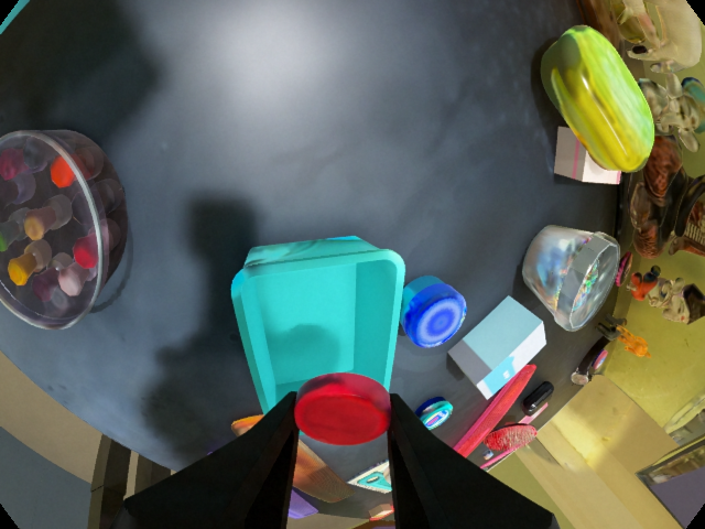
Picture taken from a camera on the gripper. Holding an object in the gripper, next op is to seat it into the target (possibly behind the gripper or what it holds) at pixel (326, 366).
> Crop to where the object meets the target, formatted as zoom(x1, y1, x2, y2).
zoom(90, 109, 510, 529)
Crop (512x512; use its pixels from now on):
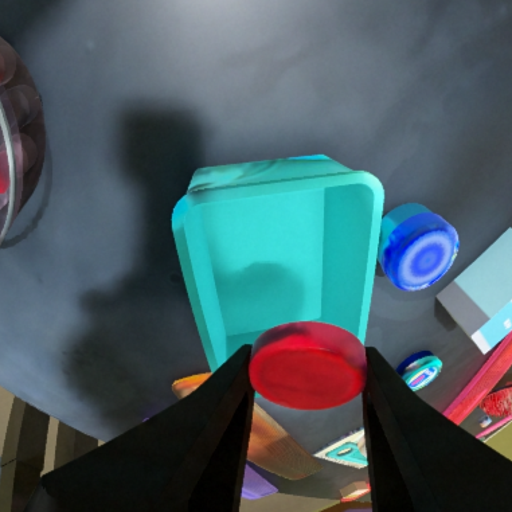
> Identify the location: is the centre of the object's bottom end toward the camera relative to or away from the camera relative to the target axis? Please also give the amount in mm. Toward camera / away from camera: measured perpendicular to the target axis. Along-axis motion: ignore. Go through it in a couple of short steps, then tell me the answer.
Leading end at x=308, y=357, target at x=288, y=313
Gap along the axis ≈ 26.7 mm
Pushed straight in, it lands at x=286, y=302
Its miss has a component of 11.6 px toward the camera
Scale that way ≈ 1.86 px/mm
Offset = 11.6 / 1.86 = 6.2 mm
Answer: Toward, 6.2 mm
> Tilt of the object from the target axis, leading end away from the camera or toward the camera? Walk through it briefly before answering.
Leading end at x=308, y=357
10 mm back along its center line: x=307, y=384
If it were straight, that would be at x=318, y=382
The difference has a component of 1.2 px toward the camera
At about 1.71 px/mm, that's 1.2 / 1.71 = 0.7 mm
Its tail end leans asin(0.7 / 10) = 4° that way, so its leading end points away from the camera
Answer: Away
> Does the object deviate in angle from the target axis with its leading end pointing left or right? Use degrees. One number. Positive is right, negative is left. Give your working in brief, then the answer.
Leading end at x=308, y=357
10 mm back along its center line: x=307, y=384
If it were straight, that would be at x=318, y=382
The difference has a component of 10.8 px left
At about 3.43 px/mm, that's 10.8 / 3.43 = 3.1 mm
Its tail end leans asin(3.1 / 10) = 18° that way, so its leading end points right
Answer: 18
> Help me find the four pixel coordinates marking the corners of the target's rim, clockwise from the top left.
x=179, y=205, x=375, y=180, x=353, y=370, x=228, y=398
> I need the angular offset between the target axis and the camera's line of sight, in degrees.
47°
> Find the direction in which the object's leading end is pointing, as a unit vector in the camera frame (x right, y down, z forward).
[0.00, -0.44, 0.90]
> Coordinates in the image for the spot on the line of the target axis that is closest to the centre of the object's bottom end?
x=309, y=368
